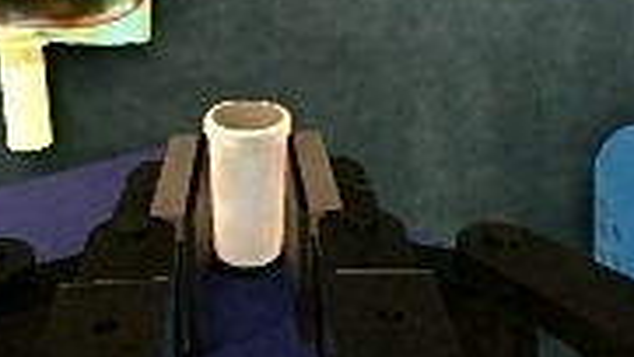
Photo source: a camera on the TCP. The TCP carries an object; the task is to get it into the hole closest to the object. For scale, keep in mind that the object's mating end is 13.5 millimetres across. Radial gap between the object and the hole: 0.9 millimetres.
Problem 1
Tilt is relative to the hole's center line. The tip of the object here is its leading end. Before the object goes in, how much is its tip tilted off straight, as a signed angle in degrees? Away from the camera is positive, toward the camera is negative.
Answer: +8°
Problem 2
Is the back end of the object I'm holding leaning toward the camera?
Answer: Yes.
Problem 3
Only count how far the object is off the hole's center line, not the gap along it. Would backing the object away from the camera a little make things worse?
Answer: No
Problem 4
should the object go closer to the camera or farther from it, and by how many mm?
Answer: farther from the camera, 5.4 mm
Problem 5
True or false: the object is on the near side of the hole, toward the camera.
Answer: True
